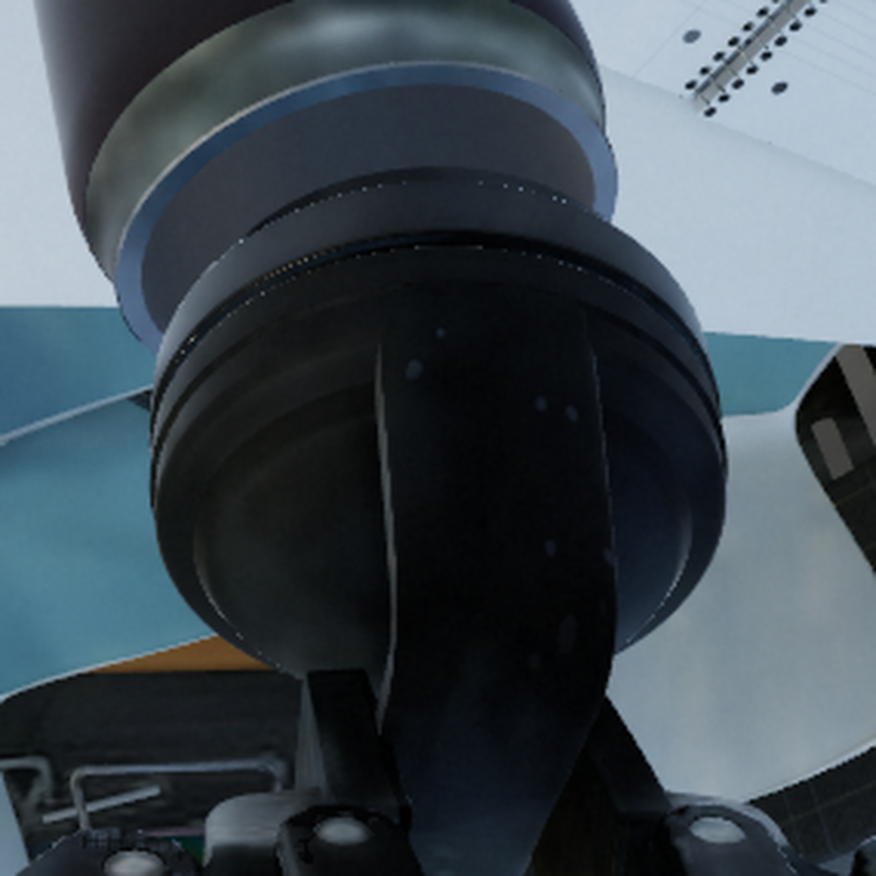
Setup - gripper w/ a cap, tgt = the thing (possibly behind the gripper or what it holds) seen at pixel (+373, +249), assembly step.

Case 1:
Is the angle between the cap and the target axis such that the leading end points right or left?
Right
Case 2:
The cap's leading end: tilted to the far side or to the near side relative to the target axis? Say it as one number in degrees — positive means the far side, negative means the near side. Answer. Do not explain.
16
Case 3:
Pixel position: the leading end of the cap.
(430, 364)
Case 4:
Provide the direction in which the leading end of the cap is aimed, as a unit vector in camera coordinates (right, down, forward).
[0.06, -0.81, 0.58]
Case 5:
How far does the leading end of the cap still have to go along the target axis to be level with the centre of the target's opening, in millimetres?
21.9 mm
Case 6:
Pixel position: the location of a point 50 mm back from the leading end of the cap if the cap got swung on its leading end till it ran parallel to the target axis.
(528, 686)
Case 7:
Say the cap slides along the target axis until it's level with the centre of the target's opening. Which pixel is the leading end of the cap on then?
(391, 246)
